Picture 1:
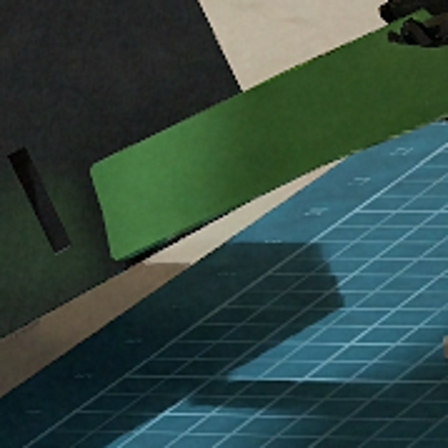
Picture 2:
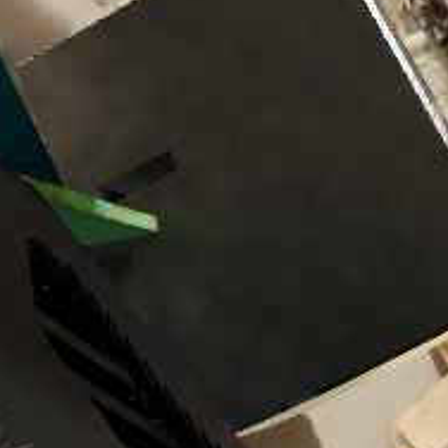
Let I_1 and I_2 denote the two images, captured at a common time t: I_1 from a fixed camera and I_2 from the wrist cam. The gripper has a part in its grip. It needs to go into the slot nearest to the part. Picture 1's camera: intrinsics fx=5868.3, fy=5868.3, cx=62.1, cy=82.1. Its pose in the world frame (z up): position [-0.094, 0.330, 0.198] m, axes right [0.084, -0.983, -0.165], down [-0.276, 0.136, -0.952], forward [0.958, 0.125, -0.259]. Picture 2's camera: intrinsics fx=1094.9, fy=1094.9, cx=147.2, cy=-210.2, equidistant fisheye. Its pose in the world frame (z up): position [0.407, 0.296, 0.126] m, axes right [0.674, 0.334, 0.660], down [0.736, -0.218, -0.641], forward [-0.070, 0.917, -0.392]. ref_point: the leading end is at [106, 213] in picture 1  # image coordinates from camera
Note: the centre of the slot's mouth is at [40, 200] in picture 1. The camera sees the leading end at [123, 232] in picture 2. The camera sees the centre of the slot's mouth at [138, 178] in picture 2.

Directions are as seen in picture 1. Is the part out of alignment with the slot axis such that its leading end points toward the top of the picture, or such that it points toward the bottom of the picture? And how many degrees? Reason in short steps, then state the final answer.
Leading end at [106, 213]
30 mm back along its center line: [322, 112]
If it were straight, that would be at [327, 117]
The difference has a component of 5.9 px toward the top of the picture
At about 10.96 px/mm, that's 5.9 / 10.96 = 0.5 mm
Its rear end leans asin(0.5 / 30) = 1° that way, so its leading end points toward the bottom of the picture
Final answer: down, 1°

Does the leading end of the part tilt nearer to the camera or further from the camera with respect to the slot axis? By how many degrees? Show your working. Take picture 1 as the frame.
If it were straight, the part would be seen about 47° from end-on
It's seen about 47° from end-on
Its rear end leans 47 - 47 = 0°
Final answer: 0°

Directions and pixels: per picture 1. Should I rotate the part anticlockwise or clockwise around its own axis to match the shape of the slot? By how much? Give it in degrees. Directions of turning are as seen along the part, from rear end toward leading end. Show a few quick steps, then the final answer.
Across its leading end, its midline runs from [92, 166] to [119, 260]
Matched to the slot, that would run from [83, 169] to [128, 258]
So it's rolled about 15° clockwise
Final answer: anticlockwise, 15°

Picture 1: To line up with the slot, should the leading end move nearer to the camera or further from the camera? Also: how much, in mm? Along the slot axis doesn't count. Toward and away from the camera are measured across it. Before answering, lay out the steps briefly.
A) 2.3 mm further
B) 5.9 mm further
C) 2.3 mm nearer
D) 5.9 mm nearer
Picture 1: leading end at [106, 213], slot at [40, 200]
Picture 2: leading end at [123, 232], slot at [138, 178]
Let g be the gap along the axis, d the offset away from picture 1's camera, and s the offset downward in picture 1
s ≈ 3.6 mm
In picture 1 it looks 5.2 mm out along the axis: 0.73 g + 0.68 d = 5.2
In picture 2 it looks -0.4 mm out along the axis: 0.39 g - 0.6 d + 0.7 s = -0.4
Solving: g = 1.6 mm, d = 5.9 mm
Final answer: D

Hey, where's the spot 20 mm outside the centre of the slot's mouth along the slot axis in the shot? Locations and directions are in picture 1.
[185, 136]

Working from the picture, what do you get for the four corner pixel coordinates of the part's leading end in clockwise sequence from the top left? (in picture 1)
[85, 167], [99, 166], [126, 259], [112, 261]

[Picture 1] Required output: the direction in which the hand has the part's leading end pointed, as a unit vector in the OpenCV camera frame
[-0.65, 0.32, 0.68]

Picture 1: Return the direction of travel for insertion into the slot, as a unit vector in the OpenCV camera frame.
[-0.67, 0.31, 0.68]

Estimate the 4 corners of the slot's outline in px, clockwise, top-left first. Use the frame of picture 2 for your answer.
[98, 186], [170, 149], [178, 168], [106, 206]

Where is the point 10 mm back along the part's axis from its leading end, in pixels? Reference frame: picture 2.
[90, 224]

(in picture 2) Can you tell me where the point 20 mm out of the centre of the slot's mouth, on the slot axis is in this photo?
[67, 155]

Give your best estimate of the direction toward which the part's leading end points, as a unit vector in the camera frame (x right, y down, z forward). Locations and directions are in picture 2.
[0.35, 0.45, 0.82]

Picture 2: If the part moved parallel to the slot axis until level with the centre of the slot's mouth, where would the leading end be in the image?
[128, 233]

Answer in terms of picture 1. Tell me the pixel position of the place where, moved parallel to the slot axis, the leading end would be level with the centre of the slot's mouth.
[94, 218]
